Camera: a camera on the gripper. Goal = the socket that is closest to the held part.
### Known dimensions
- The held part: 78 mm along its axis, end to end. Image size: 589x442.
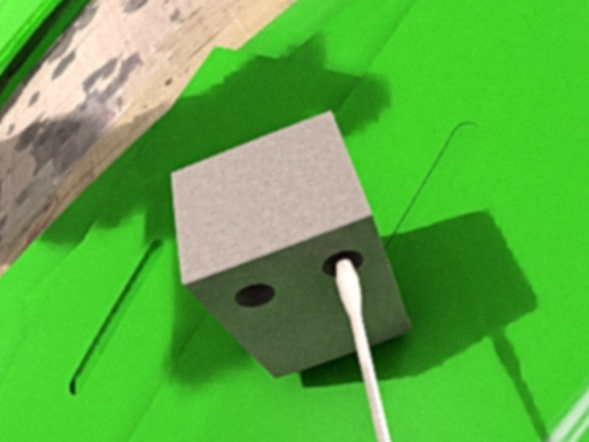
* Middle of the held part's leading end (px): [343, 260]
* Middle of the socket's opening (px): [342, 263]
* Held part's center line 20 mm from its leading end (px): [359, 332]
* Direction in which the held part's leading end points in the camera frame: [-0.17, -0.69, 0.71]
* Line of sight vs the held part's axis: 52 deg
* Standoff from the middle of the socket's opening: 2 mm
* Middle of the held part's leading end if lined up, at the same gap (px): [344, 269]
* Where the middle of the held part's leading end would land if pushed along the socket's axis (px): [341, 254]
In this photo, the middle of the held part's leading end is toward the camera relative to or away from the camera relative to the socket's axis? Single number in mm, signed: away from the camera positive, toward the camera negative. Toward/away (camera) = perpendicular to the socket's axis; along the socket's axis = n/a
-4
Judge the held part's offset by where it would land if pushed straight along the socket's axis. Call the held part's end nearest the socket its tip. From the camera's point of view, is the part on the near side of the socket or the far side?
The near side.
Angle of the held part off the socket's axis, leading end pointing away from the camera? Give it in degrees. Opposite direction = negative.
5
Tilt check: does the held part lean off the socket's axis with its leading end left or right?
Right
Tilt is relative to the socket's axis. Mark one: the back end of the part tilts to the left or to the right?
left
